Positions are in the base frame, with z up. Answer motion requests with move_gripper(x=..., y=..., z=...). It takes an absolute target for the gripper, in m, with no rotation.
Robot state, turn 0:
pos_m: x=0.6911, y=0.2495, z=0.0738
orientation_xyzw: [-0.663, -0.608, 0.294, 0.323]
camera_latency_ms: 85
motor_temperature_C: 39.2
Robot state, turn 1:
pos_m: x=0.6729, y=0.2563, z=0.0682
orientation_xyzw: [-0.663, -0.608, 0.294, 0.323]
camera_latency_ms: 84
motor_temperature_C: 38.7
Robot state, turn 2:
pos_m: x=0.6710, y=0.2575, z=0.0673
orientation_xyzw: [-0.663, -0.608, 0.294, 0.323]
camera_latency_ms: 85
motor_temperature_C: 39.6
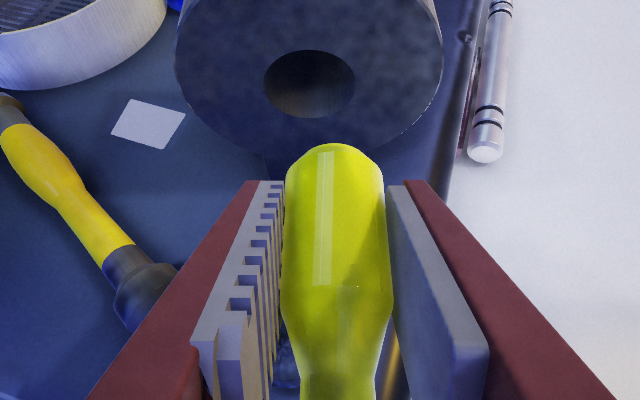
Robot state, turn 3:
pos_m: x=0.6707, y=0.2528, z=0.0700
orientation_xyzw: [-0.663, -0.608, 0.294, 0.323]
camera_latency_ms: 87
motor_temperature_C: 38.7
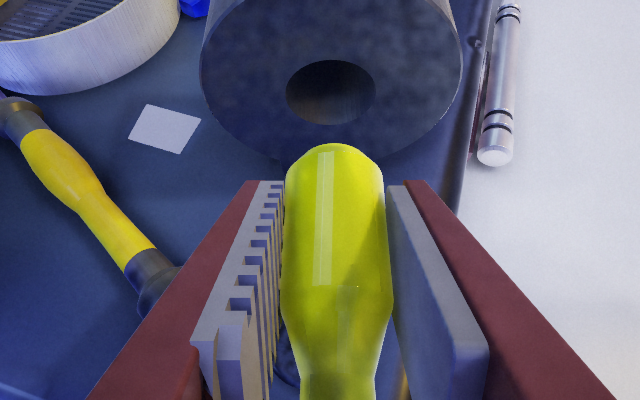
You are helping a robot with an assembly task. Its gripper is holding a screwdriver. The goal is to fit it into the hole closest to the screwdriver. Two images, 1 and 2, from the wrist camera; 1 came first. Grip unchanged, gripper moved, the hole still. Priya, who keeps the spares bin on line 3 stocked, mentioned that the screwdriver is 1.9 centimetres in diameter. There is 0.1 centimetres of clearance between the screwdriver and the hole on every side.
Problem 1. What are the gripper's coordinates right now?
x=0.6707, y=0.2528, z=0.0700

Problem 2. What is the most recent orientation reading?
[-0.663, -0.608, 0.294, 0.323]
